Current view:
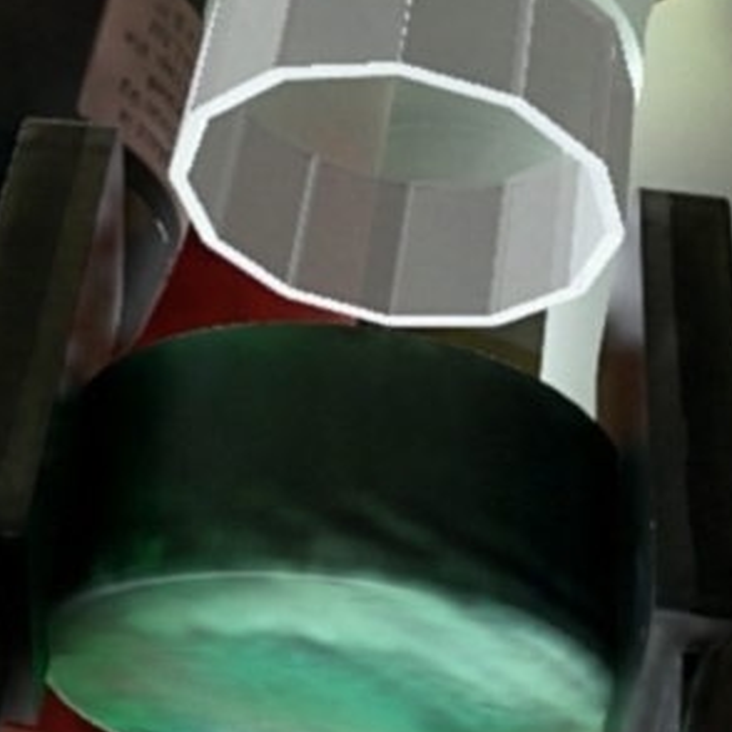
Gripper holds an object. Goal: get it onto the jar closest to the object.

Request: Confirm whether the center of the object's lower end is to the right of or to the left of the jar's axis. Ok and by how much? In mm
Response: Left, 0.6 mm
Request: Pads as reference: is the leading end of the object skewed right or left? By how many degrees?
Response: 0°
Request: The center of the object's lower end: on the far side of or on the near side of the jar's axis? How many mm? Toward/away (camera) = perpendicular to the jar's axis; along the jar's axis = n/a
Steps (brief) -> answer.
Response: Leading end at [343, 461], jar at [393, 204]
Gap along the axis ≈ 20.2 mm
Pushed straight on, it lands at [381, 233]
Its miss has a component of 30.5 px to the far side
Scale that way ≈ 6.99 px/mm
Offset = 30.5 / 6.99 = 4.4 mm
So: Far side, 4.4 mm
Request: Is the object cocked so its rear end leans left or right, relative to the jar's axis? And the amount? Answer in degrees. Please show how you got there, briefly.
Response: Leading end at [343, 461]
10 mm back along its center line: [331, 592]
If it were straight, that would be at [321, 590]
The difference has a component of 10.3 px right
At about 14.19 px/mm, that's 10.3 / 14.19 = 0.7 mm
Its rear end leans asin(0.7 / 10) = 4° that way, so its leading end points left
So: Right, 4°
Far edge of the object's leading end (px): [324, 577]
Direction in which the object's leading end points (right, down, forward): [0.10, -0.74, 0.66]
